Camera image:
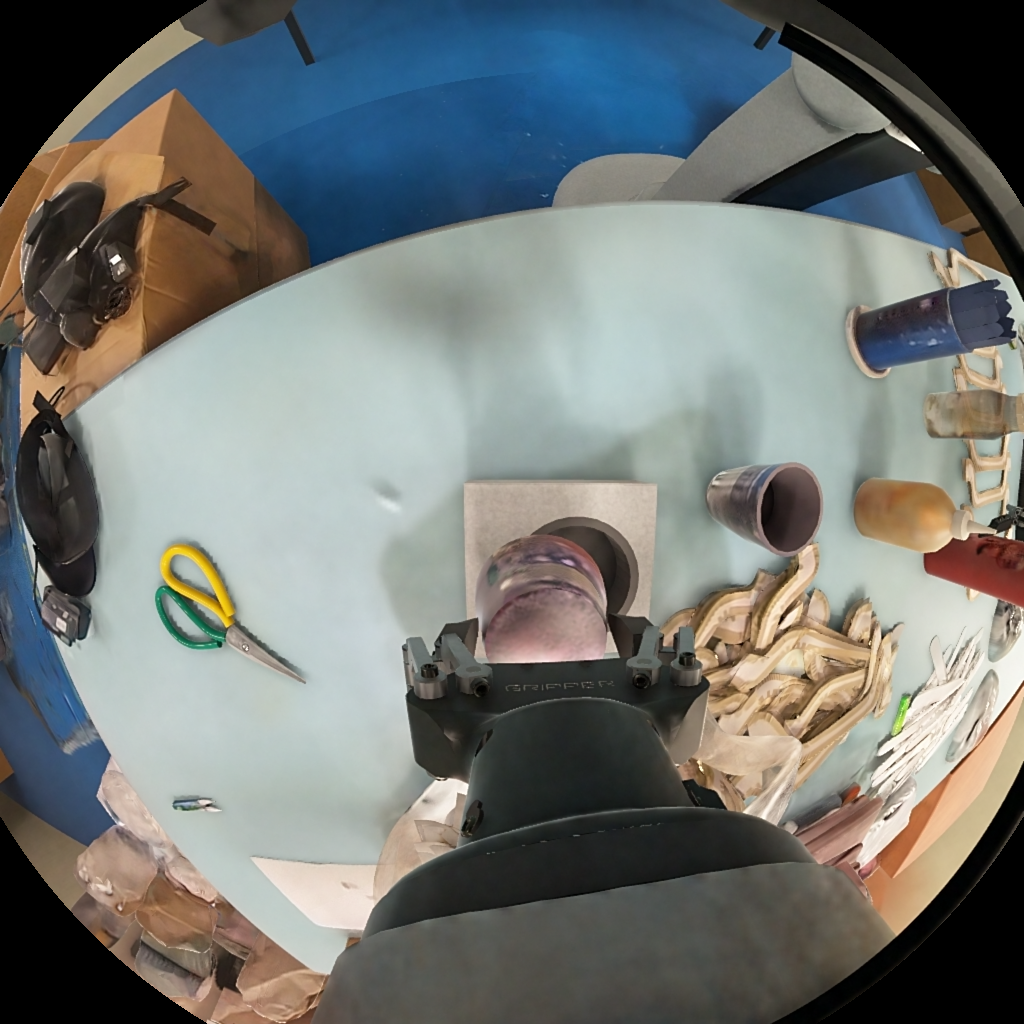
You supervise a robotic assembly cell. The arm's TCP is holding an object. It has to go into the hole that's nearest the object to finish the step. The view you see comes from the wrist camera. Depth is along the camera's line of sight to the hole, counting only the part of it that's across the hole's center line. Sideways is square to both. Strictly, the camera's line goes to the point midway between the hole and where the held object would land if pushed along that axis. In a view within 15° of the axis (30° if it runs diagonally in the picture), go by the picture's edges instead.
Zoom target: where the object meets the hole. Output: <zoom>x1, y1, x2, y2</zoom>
<zoom>360, 450, 700, 790</zoom>
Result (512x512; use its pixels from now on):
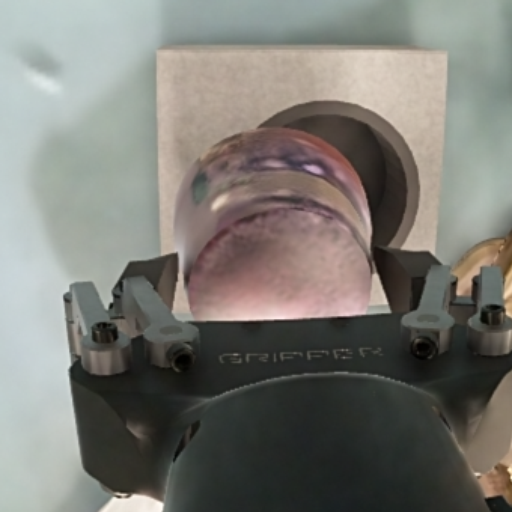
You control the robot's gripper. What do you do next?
Tilt the object's rear end 4° right and 3° closer to the camera, pivoting on its leading end. Move the object 25.6 mm right and 15.1 mm farther from the camera. Then guide it straight in.
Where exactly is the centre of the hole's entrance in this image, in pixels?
(323, 200)
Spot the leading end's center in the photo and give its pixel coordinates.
(270, 221)
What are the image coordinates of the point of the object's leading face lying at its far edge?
(309, 297)
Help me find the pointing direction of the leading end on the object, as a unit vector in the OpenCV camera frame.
[0.01, -0.20, 0.98]
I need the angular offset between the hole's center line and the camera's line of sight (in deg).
21°
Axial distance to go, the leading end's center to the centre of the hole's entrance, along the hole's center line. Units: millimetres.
35.0 mm
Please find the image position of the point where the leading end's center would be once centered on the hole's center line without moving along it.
(339, 224)
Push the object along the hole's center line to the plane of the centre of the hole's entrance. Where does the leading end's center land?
(262, 197)
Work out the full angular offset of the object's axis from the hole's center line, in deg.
5°
